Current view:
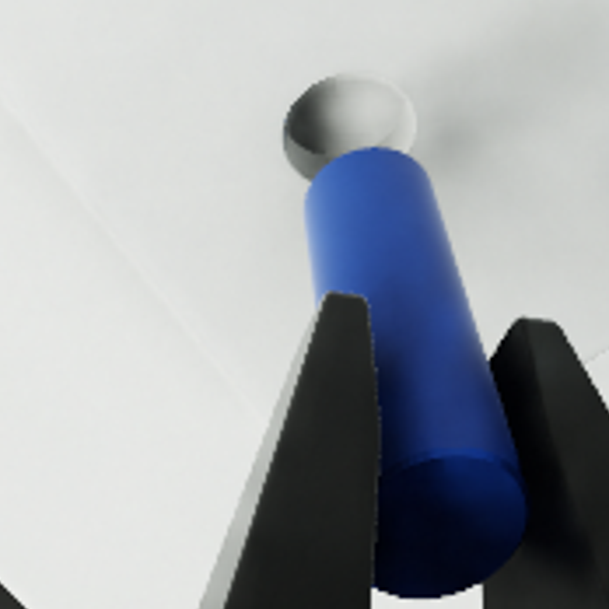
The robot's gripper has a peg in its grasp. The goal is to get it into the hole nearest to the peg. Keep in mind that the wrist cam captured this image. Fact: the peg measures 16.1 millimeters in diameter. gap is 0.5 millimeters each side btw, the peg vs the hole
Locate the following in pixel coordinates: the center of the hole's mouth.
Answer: (349, 132)
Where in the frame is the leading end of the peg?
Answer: (368, 203)
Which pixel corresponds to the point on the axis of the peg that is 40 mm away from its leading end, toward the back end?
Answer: (422, 449)
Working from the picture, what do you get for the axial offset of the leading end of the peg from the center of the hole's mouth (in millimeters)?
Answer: 12 mm
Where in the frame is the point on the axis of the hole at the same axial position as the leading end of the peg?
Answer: (362, 188)
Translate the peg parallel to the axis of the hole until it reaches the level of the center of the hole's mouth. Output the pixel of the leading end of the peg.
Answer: (355, 147)
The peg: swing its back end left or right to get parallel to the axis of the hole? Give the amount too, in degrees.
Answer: 0°
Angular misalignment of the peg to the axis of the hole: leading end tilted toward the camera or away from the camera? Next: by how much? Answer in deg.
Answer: Away, 3°
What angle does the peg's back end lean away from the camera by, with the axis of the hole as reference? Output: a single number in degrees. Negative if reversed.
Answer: -3
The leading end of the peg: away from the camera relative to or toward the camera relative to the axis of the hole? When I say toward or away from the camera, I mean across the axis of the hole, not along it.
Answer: Away
